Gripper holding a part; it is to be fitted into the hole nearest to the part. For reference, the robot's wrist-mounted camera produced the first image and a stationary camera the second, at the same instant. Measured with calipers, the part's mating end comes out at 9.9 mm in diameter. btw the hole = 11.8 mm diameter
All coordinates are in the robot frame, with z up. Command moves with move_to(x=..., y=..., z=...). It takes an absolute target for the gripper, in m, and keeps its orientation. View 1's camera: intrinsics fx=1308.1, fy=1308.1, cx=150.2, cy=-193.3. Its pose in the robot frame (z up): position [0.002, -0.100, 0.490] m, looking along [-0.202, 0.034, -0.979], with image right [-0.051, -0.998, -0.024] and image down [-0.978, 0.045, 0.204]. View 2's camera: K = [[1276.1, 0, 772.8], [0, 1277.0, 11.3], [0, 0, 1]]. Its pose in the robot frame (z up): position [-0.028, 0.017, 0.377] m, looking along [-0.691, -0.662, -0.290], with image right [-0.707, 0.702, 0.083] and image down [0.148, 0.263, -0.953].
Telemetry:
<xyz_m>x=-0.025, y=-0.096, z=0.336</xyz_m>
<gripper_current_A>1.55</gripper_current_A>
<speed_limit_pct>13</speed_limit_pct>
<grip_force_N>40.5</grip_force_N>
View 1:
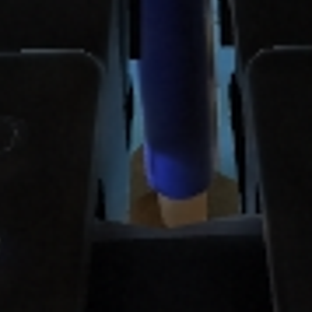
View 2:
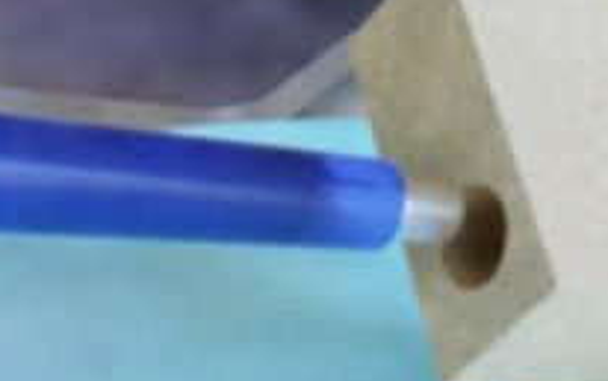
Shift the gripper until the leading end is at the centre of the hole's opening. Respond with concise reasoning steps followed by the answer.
Now at x=-0.025, y=-0.096, z=0.336
Move by x=-0.001, y=0.003, z=-0.002
x: -0.025 - 0.001 = -0.026
y: -0.096 + 0.003 = -0.093
z: 0.336 - 0.002 = 0.334
Final answer: move_to(x=-0.026, y=-0.093, z=0.334)
